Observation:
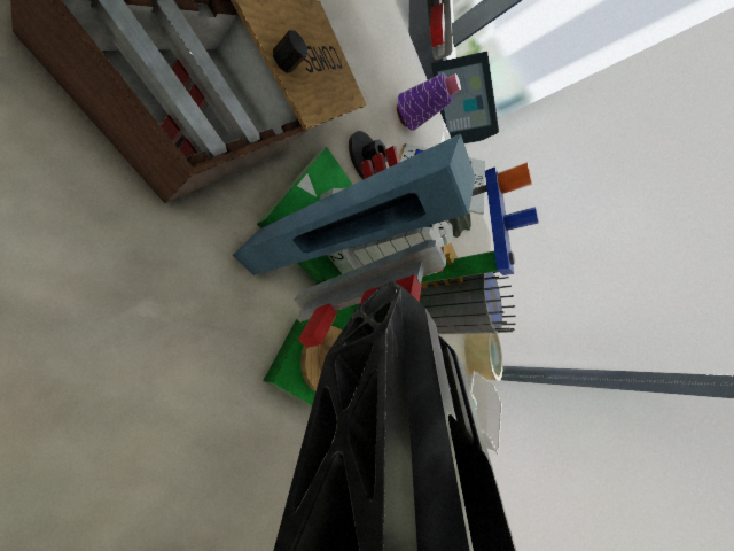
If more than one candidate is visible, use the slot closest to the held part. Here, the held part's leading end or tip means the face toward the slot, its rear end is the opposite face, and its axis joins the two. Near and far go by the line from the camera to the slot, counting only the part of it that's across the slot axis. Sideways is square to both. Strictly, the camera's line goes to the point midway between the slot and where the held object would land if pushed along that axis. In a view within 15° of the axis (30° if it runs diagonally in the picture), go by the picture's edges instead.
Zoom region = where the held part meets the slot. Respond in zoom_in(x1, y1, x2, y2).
zoom_in(260, 170, 600, 510)
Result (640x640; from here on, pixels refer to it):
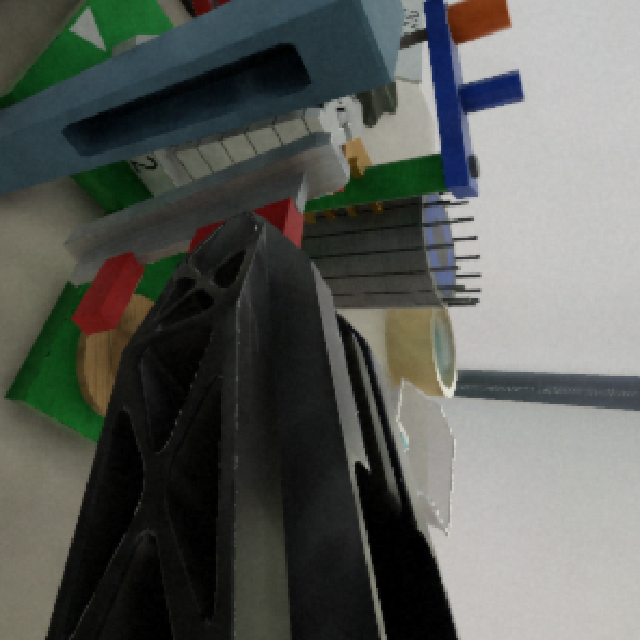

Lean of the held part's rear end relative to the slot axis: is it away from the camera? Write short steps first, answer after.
If it were straight, the held part would be seen about 52° from end-on
It's seen about 41° from end-on
Its rear end leans 52 - 41 = 11° towards the camera, so its leading end points away from the camera
Final answer: no

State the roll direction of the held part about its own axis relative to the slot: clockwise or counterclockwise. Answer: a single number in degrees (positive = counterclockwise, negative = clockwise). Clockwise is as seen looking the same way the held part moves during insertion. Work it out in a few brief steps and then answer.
Across its leading end, its midline runs from (177, 186) to (202, 221)
Matched to the slot, that would run from (179, 186) to (201, 221)
So it's rolled about 3° counterclockwise
Final answer: 3

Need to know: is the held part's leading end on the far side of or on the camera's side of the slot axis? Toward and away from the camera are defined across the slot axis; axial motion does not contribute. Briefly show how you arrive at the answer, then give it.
Leading end at (190, 204), slot at (165, 111)
Gap along the axis ≈ 19.4 mm
Pushed straight in, it lands at (215, 156)
Its miss has a component of 12.5 px away from the camera
Scale that way ≈ 2.56 px/mm
Offset = 12.5 / 2.56 = 4.9 mm
Final answer: far side

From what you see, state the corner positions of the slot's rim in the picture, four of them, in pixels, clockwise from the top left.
(57, 129), (291, 39), (314, 86), (82, 158)

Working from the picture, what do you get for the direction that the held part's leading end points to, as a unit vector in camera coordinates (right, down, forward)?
[0.25, -0.59, 0.77]

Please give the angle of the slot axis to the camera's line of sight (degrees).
44°
